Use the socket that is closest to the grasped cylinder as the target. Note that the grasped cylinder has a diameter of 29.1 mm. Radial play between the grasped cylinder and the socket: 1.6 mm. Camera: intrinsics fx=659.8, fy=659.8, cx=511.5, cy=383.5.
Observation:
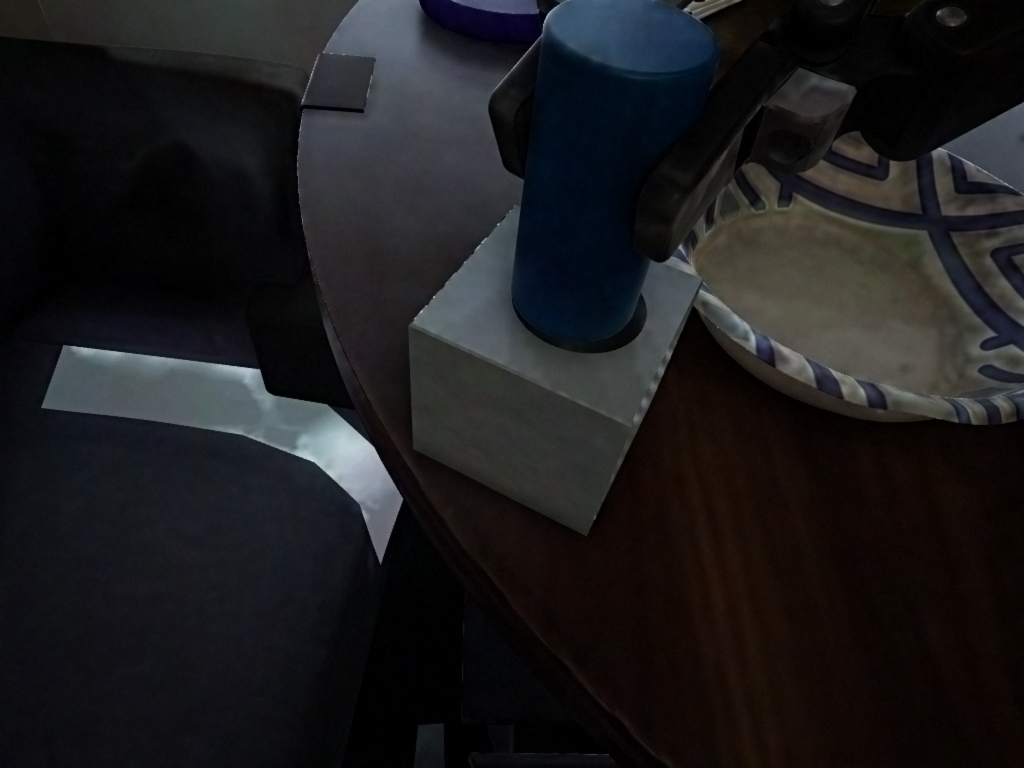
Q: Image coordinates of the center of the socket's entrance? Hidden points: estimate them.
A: (579, 302)

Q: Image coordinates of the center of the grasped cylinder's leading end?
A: (572, 296)

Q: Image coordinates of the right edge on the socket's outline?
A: (646, 317)

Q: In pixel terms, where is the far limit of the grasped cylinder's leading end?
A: (582, 256)

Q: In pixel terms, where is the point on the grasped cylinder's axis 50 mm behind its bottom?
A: (619, 90)

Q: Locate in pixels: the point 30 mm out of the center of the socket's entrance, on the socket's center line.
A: (605, 195)

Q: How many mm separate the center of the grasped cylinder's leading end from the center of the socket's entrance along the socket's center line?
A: 3 mm

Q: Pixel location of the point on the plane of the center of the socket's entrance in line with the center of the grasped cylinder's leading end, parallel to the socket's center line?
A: (570, 305)

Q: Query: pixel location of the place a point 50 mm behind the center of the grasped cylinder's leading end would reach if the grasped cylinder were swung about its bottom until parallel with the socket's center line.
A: (620, 88)

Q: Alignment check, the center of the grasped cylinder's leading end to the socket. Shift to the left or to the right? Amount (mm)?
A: Right, 2 mm

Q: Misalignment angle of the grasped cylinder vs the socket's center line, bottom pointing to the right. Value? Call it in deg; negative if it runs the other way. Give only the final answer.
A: 0

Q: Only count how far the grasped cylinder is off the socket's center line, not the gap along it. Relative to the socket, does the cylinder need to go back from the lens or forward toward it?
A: Back from the lens, 2 mm.

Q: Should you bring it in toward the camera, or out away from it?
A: Out away from it
